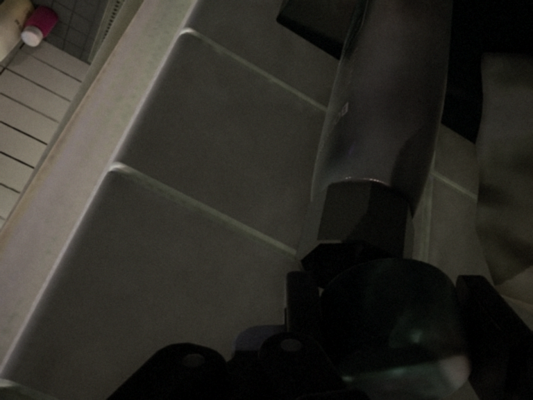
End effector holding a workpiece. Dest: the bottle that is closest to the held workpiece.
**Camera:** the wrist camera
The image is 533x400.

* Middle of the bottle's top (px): [352, 272]
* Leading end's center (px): [385, 297]
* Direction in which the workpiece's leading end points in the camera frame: [0.00, -0.72, 0.69]
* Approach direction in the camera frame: [0.22, -0.76, 0.61]
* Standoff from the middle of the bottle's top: 5.5 mm
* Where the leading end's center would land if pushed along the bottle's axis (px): [387, 279]
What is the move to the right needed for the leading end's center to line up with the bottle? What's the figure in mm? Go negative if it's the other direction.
-9.5
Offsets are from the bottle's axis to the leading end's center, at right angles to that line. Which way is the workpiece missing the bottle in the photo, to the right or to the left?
It's missing it to the right.
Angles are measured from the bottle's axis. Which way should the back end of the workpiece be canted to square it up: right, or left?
It should be canted left.
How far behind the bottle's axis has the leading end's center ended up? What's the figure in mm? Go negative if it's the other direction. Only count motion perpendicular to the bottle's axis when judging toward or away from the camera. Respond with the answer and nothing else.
0.6
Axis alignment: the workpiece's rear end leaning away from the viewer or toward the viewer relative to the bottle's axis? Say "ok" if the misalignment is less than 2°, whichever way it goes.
Toward
